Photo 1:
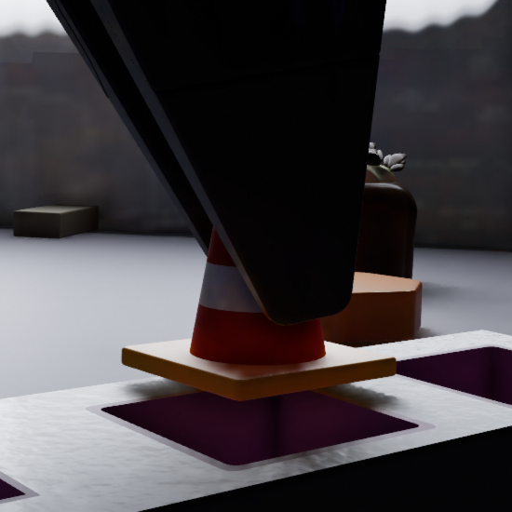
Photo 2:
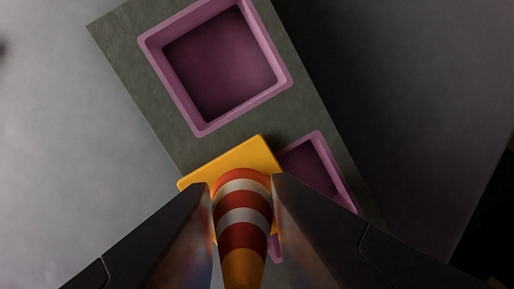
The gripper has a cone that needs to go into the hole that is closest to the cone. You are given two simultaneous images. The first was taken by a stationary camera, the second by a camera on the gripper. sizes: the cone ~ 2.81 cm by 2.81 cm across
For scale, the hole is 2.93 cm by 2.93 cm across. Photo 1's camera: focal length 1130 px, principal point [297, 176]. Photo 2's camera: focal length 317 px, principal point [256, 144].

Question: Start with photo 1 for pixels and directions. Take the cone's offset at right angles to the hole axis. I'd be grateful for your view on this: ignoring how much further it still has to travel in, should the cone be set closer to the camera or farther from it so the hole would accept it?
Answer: closer
